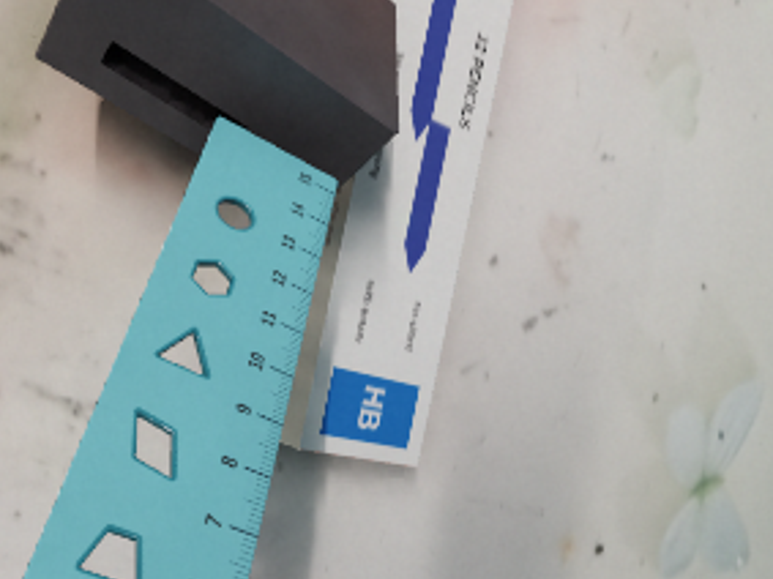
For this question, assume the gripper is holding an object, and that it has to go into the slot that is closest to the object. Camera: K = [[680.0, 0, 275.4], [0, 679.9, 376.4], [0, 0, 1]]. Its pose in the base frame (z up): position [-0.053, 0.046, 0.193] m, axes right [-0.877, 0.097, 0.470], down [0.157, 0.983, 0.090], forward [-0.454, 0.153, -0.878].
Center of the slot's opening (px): (177, 96)
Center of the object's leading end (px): (278, 150)
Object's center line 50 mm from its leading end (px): (223, 323)
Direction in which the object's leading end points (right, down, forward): [0.19, -0.80, 0.57]
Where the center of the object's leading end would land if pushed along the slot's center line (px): (282, 118)
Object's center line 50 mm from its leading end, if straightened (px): (256, 336)

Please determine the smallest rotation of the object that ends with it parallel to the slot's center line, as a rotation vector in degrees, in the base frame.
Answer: [-1, -4, 6]

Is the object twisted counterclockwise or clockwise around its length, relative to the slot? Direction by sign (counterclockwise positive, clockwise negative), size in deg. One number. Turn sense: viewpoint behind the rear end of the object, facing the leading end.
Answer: 10

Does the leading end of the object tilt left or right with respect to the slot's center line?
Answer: Right

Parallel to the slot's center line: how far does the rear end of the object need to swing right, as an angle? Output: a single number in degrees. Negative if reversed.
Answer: 7

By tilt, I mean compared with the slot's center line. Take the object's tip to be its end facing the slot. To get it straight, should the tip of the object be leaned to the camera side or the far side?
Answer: Lean it 2° to the camera side.

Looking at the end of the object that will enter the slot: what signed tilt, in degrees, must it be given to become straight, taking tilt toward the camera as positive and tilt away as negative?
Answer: 2°
